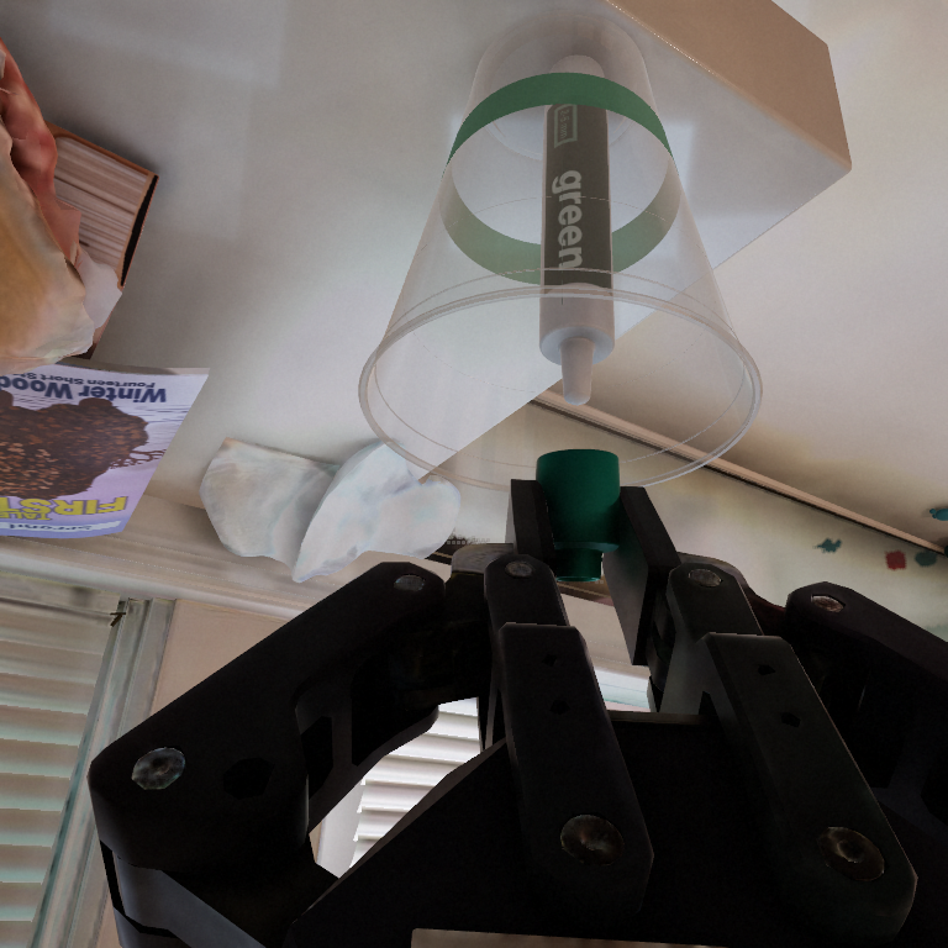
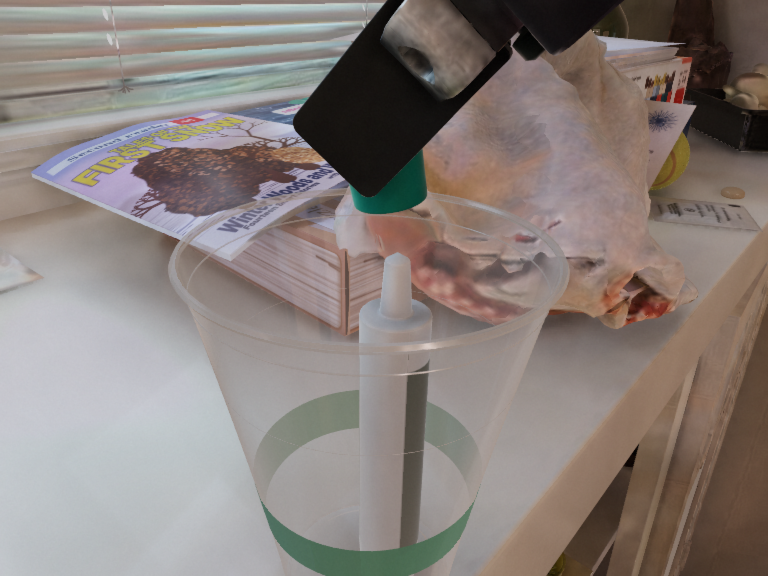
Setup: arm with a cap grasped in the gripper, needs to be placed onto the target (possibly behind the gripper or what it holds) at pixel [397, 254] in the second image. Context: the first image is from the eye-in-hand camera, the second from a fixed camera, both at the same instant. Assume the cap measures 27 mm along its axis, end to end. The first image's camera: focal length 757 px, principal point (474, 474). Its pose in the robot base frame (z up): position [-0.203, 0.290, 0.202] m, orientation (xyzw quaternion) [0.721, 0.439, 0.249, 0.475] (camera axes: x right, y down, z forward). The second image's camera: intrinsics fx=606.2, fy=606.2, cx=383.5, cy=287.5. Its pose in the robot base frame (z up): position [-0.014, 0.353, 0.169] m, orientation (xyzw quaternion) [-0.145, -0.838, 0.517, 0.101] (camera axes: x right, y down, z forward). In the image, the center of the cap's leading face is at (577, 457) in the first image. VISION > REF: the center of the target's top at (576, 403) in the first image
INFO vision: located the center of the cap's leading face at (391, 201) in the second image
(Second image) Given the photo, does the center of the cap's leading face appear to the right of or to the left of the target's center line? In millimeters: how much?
1.9 mm left
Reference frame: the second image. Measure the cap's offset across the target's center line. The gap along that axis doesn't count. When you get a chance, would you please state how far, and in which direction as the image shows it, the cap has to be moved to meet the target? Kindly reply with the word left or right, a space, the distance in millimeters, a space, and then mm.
right 1.9 mm
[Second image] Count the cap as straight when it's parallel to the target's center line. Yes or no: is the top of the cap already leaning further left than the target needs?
yes
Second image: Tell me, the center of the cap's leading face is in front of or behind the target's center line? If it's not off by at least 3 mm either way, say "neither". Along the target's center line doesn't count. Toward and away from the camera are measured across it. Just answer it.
neither
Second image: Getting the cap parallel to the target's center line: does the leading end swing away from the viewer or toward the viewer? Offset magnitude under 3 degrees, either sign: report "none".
none
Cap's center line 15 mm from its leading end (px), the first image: (576, 523)
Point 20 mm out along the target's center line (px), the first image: (576, 482)
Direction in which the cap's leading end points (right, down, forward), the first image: [0.04, -0.97, 0.24]
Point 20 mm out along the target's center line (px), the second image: (400, 170)
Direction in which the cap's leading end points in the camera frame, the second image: [0.17, 0.89, 0.42]
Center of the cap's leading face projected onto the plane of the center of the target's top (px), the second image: (389, 254)
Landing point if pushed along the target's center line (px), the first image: (577, 407)
